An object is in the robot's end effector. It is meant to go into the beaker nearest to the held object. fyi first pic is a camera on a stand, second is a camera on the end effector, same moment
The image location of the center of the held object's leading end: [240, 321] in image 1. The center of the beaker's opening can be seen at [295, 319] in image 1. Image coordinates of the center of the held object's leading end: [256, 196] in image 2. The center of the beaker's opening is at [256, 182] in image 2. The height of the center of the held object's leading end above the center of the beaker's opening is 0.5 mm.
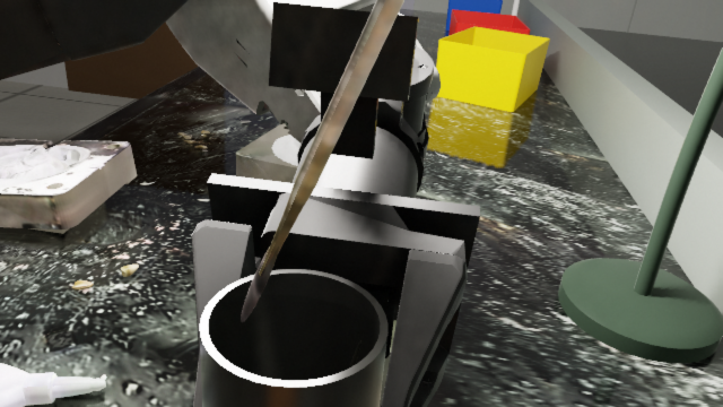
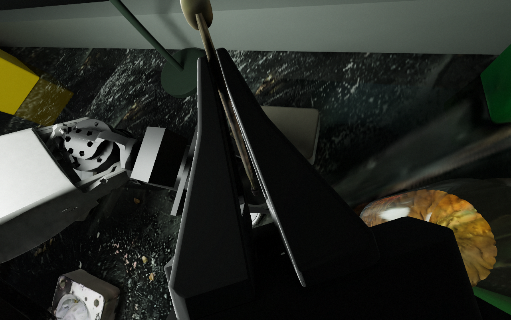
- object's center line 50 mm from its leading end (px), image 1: [317, 153]
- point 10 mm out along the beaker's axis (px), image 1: [297, 286]
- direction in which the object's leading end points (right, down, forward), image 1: [-0.41, 0.77, 0.49]
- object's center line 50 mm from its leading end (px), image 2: [248, 169]
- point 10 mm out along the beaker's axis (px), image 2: [252, 180]
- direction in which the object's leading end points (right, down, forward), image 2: [0.13, 0.53, 0.84]
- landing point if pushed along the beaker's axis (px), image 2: [257, 196]
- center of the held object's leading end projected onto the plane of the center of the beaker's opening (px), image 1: [241, 323]
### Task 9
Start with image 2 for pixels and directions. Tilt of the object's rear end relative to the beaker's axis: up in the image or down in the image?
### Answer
up
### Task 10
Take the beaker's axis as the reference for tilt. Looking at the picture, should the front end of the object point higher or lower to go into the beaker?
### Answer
higher
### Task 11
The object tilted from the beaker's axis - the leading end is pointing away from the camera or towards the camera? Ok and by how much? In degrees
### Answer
away, 1°
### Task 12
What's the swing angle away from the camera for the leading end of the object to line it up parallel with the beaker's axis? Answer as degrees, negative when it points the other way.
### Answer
-1
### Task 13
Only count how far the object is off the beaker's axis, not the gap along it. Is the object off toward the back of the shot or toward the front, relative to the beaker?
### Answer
Toward the front
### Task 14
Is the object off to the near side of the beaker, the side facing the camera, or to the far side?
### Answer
near
